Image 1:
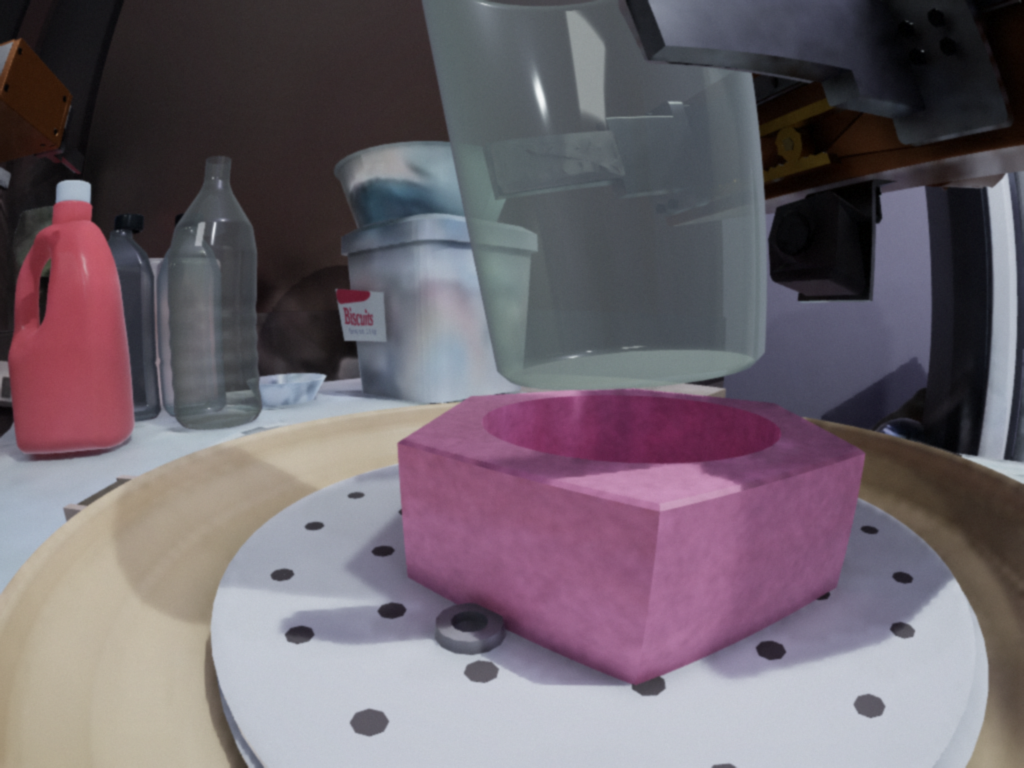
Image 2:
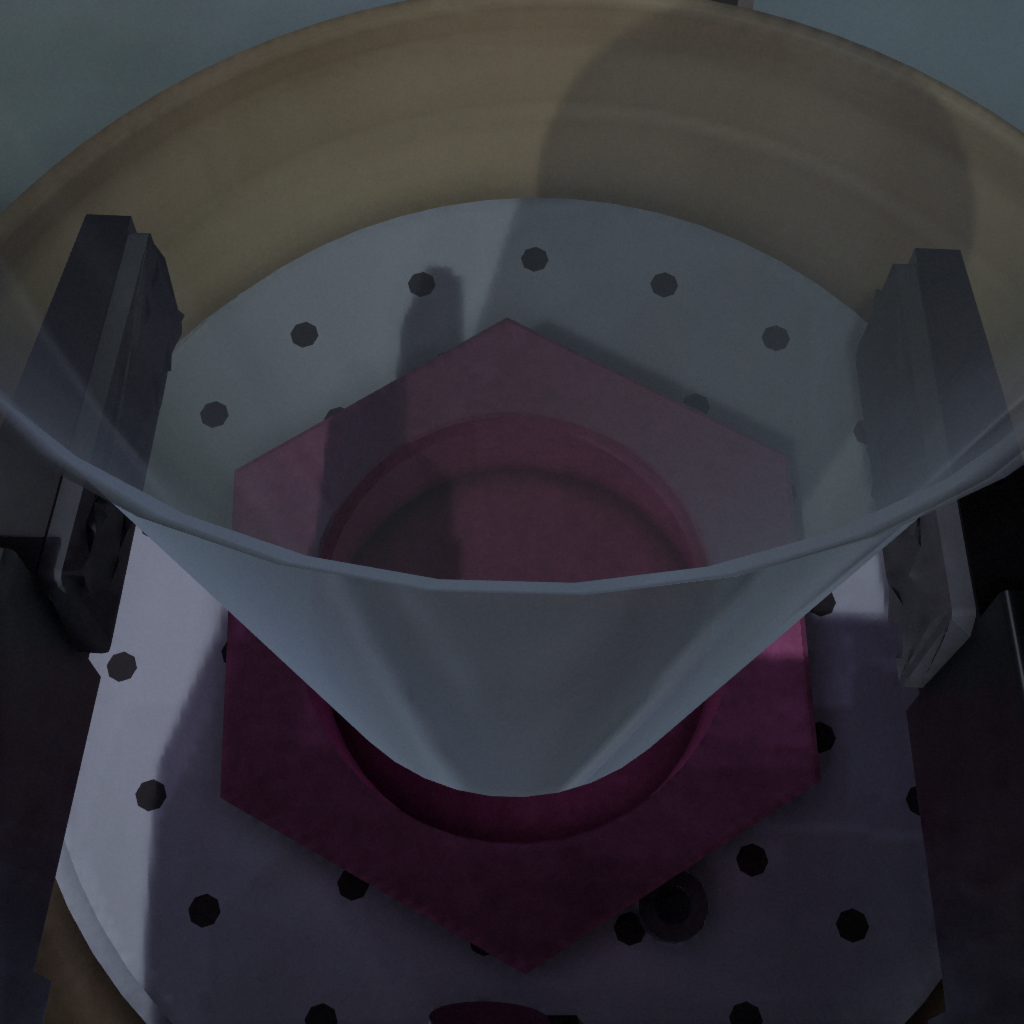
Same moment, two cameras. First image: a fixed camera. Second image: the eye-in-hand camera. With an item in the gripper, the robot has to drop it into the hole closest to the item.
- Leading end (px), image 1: (631, 366)
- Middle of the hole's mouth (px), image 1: (631, 419)
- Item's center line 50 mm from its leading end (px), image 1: (604, 133)
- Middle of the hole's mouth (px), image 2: (515, 618)
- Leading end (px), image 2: (513, 596)
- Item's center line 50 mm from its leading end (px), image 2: (515, 429)
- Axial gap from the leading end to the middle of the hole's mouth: 11.4 mm
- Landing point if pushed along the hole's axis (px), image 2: (514, 614)
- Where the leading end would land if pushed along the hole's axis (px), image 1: (629, 419)
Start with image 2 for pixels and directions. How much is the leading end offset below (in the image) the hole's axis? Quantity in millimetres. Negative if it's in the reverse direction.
-0.6
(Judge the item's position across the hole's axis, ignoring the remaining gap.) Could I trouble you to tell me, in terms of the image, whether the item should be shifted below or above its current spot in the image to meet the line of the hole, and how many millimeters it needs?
Below, 0.6 mm
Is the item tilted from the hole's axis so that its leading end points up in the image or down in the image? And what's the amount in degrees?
Down, 6°
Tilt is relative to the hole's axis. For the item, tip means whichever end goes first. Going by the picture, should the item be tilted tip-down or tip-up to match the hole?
tip-up
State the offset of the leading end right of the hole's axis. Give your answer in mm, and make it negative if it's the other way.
-0.1
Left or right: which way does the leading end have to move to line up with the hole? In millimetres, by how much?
Right, 0.1 mm
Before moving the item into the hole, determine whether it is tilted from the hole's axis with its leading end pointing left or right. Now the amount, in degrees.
Left, 1°
